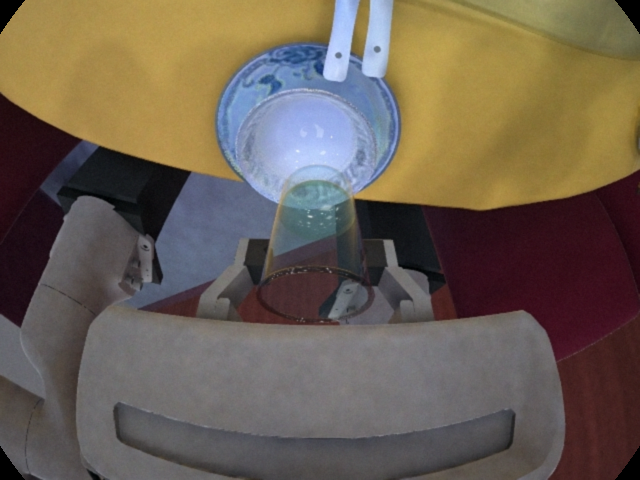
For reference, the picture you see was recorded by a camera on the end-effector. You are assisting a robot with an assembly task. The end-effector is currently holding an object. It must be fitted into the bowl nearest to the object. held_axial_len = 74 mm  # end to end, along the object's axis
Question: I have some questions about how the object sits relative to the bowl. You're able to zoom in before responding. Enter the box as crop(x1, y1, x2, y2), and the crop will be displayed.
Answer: crop(150, 0, 540, 390)
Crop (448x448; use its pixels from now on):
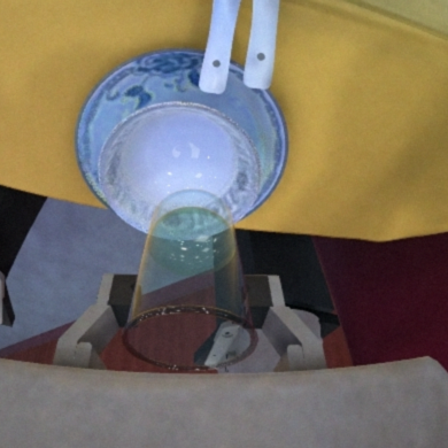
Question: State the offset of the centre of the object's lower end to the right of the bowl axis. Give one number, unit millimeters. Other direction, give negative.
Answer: 9.1
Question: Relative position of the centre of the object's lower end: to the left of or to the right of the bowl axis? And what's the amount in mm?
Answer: Right, 9.1 mm
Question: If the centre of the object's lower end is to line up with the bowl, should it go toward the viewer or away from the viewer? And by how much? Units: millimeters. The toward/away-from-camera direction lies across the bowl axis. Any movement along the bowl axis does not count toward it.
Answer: Away, 11.5 mm
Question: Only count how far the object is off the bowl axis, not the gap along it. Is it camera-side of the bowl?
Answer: Yes.
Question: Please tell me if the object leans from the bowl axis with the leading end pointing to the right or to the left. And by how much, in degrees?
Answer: Right, 0.5 degrees
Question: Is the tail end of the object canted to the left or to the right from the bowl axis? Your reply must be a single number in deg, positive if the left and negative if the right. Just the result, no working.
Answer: 0.5
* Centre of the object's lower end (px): (192, 218)
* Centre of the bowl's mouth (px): (178, 181)
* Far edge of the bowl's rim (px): (177, 238)
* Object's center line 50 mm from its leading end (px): (190, 296)
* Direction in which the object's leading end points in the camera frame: [0.01, -0.77, 0.64]
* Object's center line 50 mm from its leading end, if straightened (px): (191, 297)
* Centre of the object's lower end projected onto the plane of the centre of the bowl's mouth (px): (193, 167)
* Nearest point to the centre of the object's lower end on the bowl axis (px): (174, 234)
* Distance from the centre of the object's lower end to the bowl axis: 14.7 mm
